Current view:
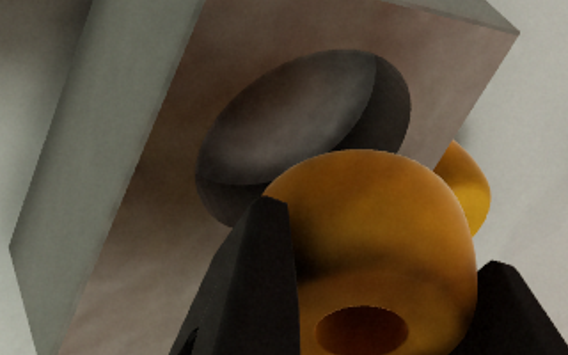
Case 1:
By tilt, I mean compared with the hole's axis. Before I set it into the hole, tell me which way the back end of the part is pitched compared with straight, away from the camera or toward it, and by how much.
Toward the camera by 12.1°
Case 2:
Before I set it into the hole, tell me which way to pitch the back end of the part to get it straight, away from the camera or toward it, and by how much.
Away from the camera by 12.1°
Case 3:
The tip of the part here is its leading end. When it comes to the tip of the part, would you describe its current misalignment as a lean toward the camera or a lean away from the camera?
Away
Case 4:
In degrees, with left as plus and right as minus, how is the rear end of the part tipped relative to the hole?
+23.7°
